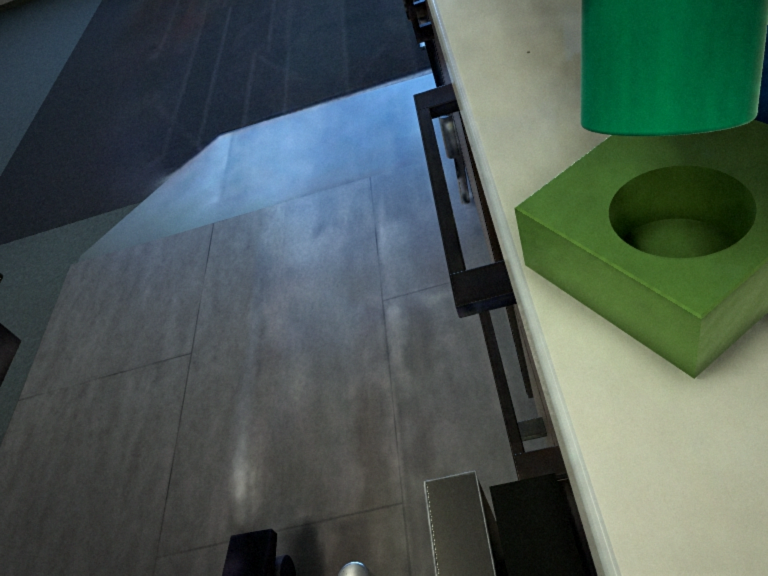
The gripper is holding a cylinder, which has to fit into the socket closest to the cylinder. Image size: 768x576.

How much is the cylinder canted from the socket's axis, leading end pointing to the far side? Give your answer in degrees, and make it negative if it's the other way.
-27

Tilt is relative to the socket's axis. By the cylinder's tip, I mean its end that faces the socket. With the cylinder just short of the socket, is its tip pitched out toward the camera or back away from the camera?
Out toward the camera

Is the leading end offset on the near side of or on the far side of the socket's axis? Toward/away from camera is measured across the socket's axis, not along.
Near side

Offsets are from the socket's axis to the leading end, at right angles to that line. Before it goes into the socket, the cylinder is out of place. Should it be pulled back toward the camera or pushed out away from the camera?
Pushed out

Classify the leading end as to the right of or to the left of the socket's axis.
Left

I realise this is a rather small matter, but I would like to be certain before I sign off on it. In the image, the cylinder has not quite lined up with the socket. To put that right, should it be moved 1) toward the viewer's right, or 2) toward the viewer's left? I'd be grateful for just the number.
1
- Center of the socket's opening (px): (679, 209)
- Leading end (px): (664, 121)
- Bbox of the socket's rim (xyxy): [608, 165, 755, 258]
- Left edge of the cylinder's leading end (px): (581, 125)
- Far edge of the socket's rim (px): (681, 165)
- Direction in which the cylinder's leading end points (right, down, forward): [0.11, 0.92, 0.38]
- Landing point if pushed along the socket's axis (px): (659, 241)
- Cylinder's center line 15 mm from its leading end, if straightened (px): (666, 47)
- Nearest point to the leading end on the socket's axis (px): (687, 87)
